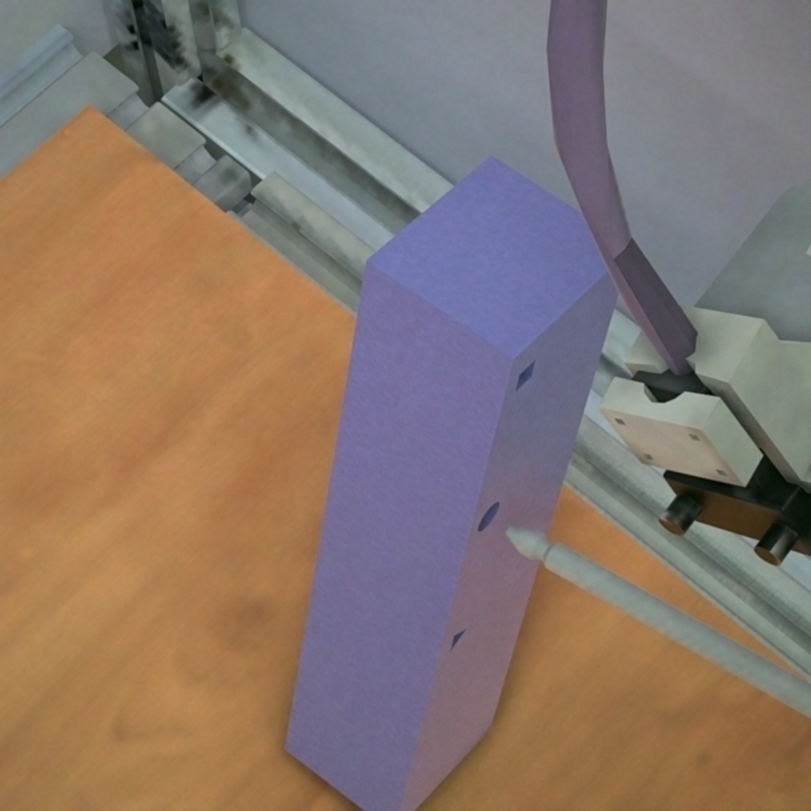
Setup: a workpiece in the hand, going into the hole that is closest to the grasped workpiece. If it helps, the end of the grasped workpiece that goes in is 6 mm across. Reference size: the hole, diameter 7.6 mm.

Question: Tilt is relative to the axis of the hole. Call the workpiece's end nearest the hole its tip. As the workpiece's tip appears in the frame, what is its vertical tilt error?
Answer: Tip tilted down

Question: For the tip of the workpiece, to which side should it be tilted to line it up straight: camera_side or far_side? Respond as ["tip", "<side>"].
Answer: ["tip", "camera_side"]
